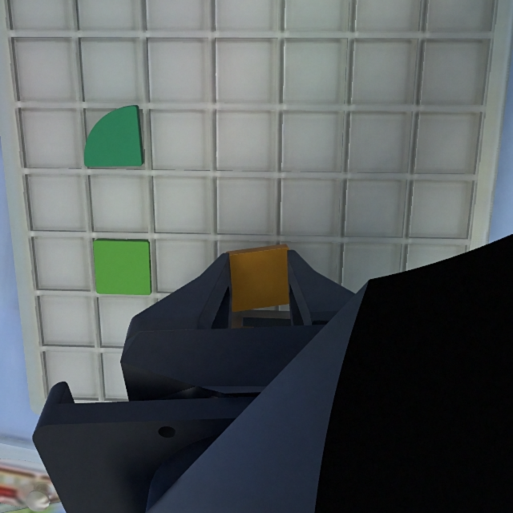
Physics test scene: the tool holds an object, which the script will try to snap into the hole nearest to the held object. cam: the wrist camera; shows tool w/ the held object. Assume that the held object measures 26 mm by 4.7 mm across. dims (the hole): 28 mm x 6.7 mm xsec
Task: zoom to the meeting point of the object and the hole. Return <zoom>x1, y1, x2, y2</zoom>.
<zoom>190, 220, 340, 370</zoom>
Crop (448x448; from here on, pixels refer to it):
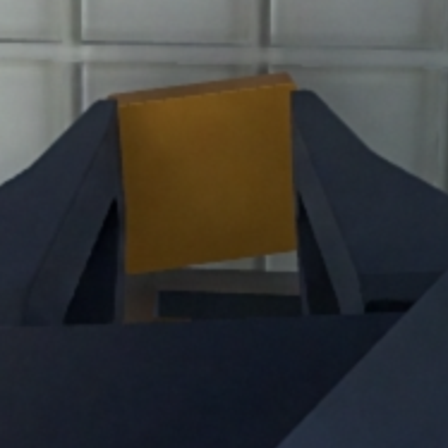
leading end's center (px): [212, 255]
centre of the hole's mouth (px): [256, 307]
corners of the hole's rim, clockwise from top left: [157, 289], [358, 297], [359, 325], [152, 317]
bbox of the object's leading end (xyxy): [120, 235, 306, 276]
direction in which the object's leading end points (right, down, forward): [0.07, 0.91, 0.41]
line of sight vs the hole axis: 55 degrees
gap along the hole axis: 2.1 mm
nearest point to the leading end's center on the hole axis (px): [257, 294]
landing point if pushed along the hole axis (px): [212, 267]
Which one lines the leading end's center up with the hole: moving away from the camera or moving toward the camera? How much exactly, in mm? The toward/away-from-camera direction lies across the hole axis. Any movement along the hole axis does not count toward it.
toward, 9.7 mm
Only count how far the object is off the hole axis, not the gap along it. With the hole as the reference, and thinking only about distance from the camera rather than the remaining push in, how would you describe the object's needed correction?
Closer to the camera
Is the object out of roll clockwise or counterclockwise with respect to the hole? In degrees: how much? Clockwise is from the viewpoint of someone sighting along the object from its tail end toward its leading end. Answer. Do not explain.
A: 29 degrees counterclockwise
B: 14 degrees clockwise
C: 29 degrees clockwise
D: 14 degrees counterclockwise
D
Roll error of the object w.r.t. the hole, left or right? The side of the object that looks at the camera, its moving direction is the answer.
right
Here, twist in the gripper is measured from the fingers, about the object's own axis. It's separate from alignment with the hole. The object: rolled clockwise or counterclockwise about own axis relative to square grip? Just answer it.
counterclockwise
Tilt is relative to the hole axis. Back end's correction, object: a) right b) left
a
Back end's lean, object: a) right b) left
b
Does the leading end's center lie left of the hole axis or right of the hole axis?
left
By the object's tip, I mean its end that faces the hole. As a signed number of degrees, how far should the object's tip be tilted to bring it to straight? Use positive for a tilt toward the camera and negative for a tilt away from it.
-3°
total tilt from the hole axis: 5 degrees
